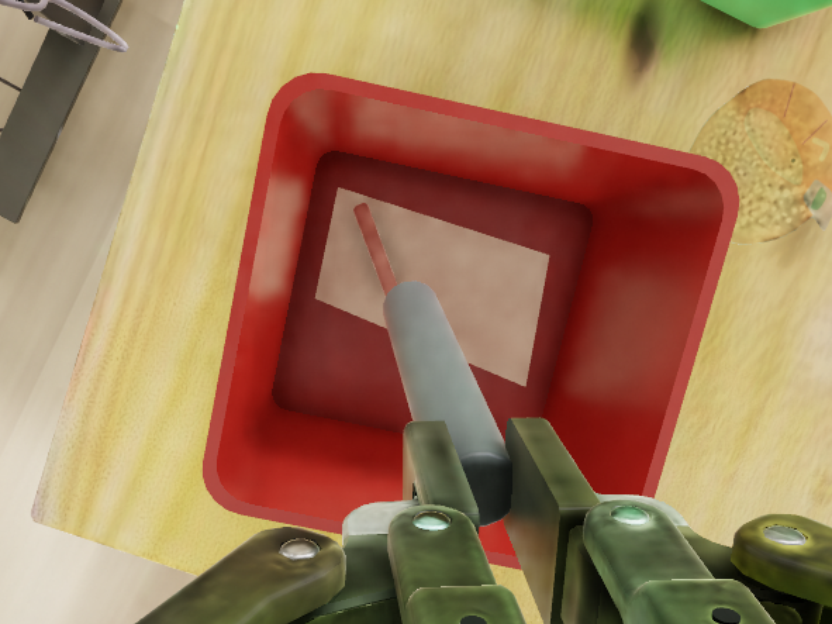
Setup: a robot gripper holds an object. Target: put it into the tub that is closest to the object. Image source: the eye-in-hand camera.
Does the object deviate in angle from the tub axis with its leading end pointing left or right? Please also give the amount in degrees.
Left, 1 degree

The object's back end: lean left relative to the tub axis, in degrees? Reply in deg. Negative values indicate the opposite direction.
-1

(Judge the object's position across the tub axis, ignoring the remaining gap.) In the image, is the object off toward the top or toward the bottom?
Top

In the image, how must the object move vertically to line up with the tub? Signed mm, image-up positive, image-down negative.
-11 mm

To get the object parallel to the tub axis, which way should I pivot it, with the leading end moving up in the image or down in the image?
Down

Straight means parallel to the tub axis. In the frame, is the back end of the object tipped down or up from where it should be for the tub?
down
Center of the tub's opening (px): x=461, y=342
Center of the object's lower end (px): x=410, y=305
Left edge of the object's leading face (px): x=382, y=306
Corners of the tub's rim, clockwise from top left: x=287, y=80, x=730, y=178, x=615, y=574, x=209, y=496
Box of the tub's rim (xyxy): [209, 80, 730, 574]
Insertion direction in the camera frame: [-0.02, -0.21, 0.98]
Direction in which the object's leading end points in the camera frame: [-0.04, -0.42, 0.91]
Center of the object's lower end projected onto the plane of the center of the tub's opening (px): x=408, y=304
